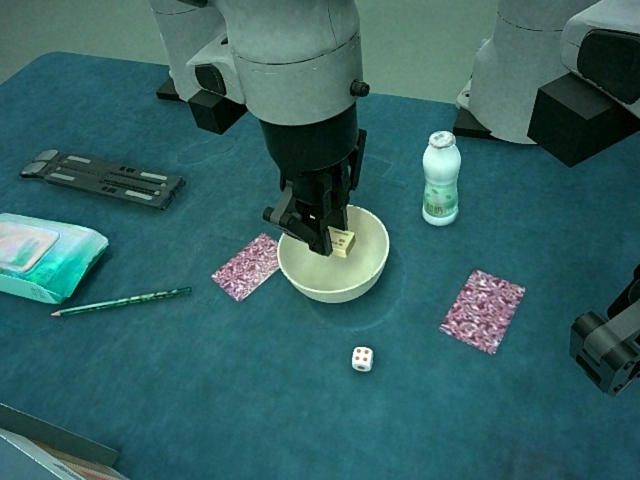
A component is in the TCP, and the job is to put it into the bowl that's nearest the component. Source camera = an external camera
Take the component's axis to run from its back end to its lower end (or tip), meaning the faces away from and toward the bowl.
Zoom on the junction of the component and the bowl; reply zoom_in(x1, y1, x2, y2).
zoom_in(210, 120, 430, 340)
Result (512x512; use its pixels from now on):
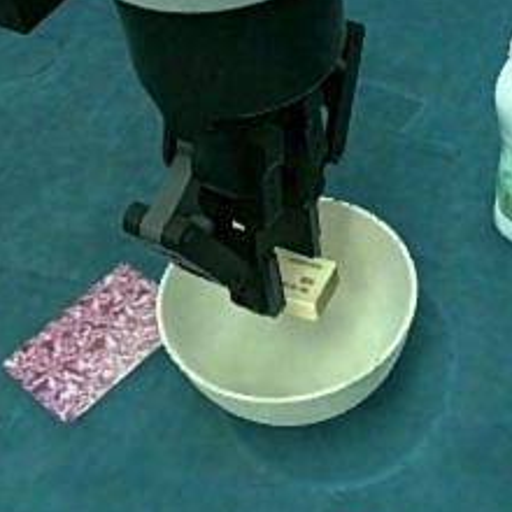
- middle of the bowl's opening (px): [284, 290]
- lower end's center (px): [285, 290]
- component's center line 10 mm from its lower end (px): [282, 275]
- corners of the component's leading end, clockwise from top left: [255, 258], [341, 280], [318, 324], [230, 299]
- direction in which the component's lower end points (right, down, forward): [0.16, 0.64, 0.75]
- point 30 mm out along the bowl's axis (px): [275, 246]
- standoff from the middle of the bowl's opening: 2 mm
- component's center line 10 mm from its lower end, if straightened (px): [282, 275]
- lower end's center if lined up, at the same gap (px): [283, 287]
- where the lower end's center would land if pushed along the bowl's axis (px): [286, 293]

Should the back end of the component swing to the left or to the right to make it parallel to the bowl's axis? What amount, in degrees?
0.6° right

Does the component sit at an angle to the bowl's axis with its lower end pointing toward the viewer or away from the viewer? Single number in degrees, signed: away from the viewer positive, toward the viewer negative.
-1.4

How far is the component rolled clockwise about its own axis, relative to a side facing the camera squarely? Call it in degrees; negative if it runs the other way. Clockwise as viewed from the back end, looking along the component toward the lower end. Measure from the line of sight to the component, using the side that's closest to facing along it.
+35.1

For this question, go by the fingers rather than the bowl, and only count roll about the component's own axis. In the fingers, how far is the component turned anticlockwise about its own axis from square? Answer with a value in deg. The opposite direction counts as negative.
+6.2
